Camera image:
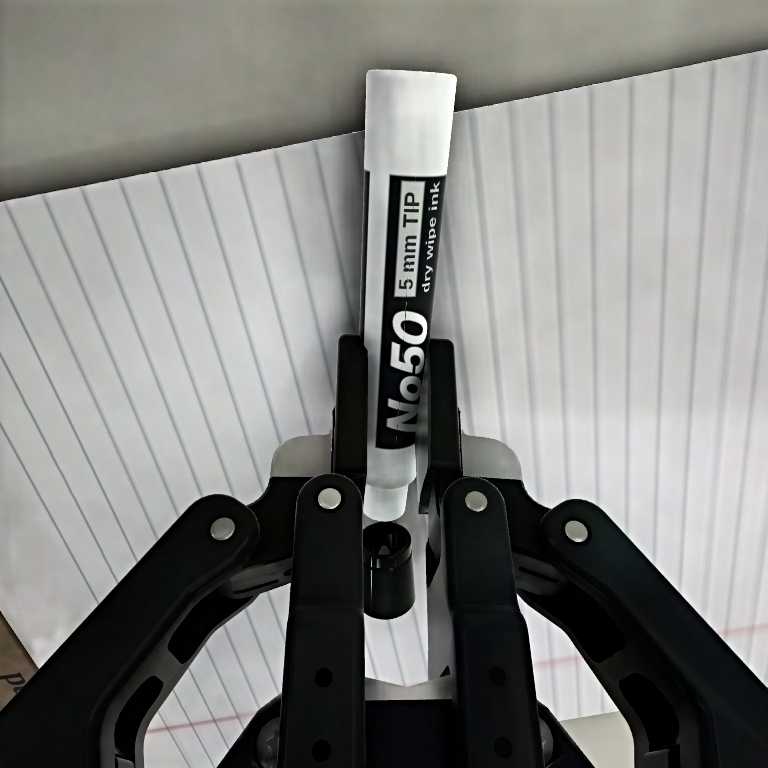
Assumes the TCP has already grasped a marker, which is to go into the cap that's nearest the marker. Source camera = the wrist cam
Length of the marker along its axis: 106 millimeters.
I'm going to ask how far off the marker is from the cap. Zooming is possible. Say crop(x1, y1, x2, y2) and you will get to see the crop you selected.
crop(280, 350, 540, 610)
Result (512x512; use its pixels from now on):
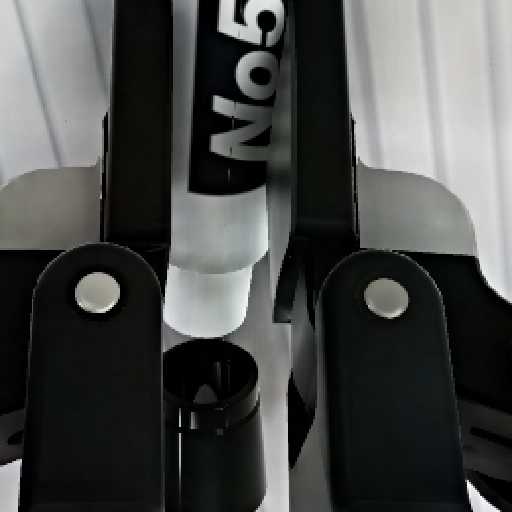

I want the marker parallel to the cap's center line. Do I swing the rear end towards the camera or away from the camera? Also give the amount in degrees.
0°

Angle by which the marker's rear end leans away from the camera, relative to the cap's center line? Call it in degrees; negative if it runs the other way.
0

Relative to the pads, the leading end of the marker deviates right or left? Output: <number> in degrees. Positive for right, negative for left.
+1

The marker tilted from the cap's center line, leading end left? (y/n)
yes

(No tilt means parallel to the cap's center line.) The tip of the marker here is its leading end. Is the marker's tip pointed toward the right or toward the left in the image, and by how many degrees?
Toward the left, 4°

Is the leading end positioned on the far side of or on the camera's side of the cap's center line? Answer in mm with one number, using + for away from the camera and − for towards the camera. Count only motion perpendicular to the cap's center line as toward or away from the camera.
+0.4

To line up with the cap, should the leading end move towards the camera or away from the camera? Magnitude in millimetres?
towards, 0.4 mm

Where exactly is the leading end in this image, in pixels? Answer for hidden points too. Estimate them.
(203, 309)

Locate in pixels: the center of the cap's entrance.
(205, 371)

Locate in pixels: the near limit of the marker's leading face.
(204, 337)

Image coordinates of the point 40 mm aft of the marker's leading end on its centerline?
(220, 54)

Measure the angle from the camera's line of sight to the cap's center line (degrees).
49°

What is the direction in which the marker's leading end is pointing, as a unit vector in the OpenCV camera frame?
[-0.05, 0.89, 0.45]

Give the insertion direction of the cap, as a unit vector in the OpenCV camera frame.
[0.02, 0.90, 0.44]

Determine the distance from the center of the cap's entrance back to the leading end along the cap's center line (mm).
10.9 mm

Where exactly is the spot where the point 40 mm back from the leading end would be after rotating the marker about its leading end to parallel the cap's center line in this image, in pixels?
(195, 52)

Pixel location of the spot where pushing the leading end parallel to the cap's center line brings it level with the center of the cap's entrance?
(205, 369)

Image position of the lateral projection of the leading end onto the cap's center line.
(203, 311)
